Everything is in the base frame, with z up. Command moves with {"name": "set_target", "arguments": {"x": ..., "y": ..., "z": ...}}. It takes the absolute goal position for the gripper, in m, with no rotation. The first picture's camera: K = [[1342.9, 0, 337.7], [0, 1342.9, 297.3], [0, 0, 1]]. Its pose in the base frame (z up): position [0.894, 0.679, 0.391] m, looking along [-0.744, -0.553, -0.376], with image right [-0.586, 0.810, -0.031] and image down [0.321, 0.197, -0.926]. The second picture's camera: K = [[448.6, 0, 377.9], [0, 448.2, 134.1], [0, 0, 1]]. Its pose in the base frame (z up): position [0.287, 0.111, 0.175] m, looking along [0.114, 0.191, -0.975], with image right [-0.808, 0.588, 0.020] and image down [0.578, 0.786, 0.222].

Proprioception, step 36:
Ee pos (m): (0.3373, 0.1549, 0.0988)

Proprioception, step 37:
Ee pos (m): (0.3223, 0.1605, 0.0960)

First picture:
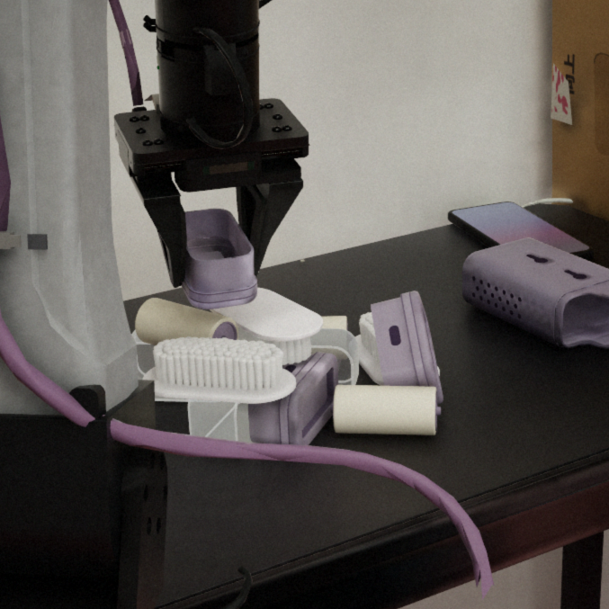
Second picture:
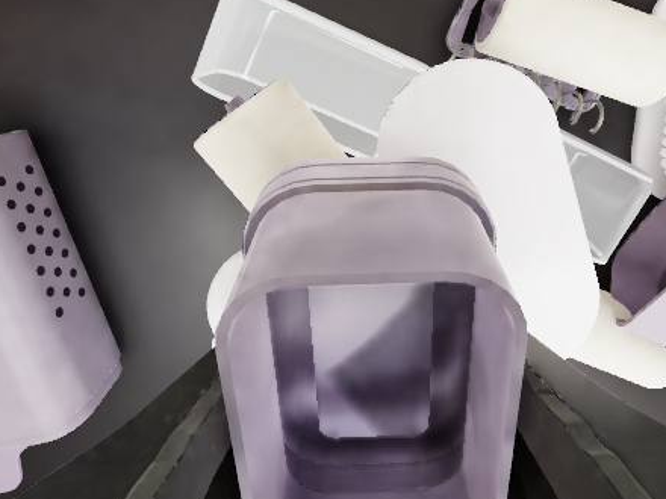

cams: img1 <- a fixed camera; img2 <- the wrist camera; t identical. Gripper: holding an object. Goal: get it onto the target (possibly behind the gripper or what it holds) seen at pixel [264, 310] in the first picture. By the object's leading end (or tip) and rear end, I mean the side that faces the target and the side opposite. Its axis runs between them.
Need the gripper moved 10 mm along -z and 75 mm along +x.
{"name": "set_target", "arguments": {"x": 0.3973, "y": 0.1605, "z": 0.0860}}
